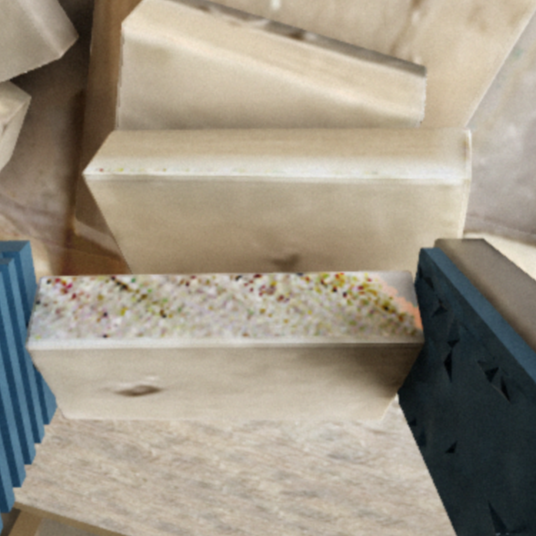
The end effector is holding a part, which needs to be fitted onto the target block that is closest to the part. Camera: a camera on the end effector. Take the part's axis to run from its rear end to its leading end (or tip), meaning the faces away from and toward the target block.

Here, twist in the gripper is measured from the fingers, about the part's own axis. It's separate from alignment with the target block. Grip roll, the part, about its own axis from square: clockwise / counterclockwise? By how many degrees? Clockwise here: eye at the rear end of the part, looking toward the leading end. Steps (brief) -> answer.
Across its leading end, its midline runs from [53, 319] to [391, 318]
Square in the fingers, that would run from [52, 317] to [391, 320]
So it's rolled about 1° counterclockwise
So: counterclockwise, 1°

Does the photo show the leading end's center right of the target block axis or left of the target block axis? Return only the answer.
left

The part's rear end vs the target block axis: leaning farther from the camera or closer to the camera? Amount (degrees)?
farther, 8°

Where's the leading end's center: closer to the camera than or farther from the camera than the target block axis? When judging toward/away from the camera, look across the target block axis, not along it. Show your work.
Leading end at [220, 319], target block at [267, 240]
Gap along the axis ≈ 12.8 mm
Pushed straight on, it lands at [241, 258]
Its miss has a component of 25.3 px farther from the camera
Scale that way ≈ 4.97 px/mm
Offset = 25.3 / 4.97 = 5.1 mm
So: farther

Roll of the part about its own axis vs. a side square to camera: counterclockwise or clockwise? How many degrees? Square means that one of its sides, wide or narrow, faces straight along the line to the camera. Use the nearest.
counterclockwise, 3°

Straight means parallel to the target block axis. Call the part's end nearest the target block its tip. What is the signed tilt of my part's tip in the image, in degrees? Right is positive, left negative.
-15°

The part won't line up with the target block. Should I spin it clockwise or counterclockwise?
Spin it 10° counterclockwise.

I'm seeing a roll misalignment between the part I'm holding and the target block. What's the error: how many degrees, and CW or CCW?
10° CW
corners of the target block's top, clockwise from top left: [80, 173], [473, 169], [454, 306], [127, 289]
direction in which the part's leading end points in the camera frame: [0.02, -0.86, 0.50]
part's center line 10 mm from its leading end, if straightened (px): [201, 375]
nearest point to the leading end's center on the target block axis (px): [248, 302]
